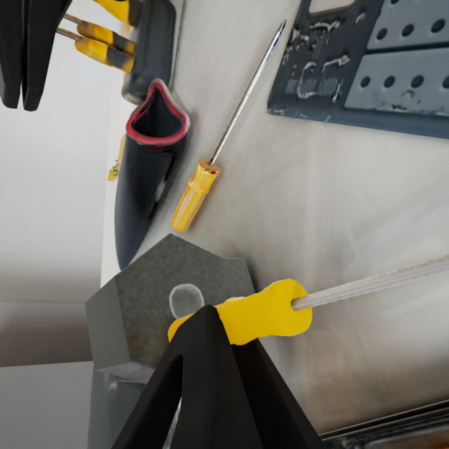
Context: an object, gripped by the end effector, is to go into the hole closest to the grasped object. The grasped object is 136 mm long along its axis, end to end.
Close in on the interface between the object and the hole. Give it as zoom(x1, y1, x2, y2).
zoom(90, 239, 300, 449)
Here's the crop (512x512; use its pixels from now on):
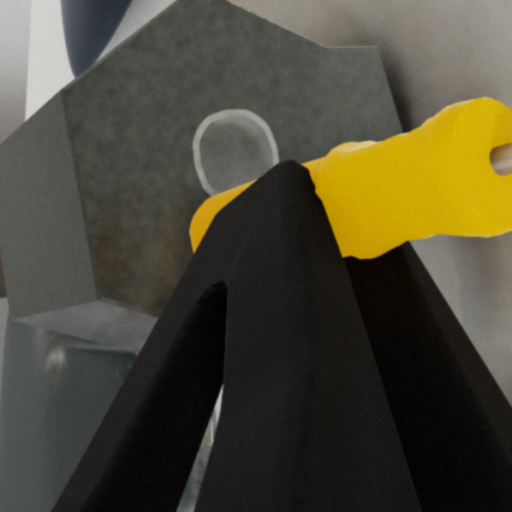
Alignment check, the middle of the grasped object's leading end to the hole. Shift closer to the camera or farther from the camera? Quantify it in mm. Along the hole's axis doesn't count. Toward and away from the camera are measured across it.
14.4 mm farther
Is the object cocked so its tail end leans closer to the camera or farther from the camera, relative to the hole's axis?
farther
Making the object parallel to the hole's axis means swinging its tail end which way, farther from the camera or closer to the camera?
closer
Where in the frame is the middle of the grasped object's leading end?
[219, 237]
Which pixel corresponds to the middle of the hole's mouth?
[237, 156]
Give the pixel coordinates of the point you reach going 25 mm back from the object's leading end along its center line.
[328, 207]
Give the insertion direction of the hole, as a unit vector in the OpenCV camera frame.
[-0.55, 0.39, 0.74]
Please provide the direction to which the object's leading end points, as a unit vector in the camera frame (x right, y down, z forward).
[-0.60, 0.38, 0.70]
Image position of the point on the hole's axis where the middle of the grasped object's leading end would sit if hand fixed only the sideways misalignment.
[278, 137]
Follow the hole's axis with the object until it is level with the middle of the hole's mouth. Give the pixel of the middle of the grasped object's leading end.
[179, 249]
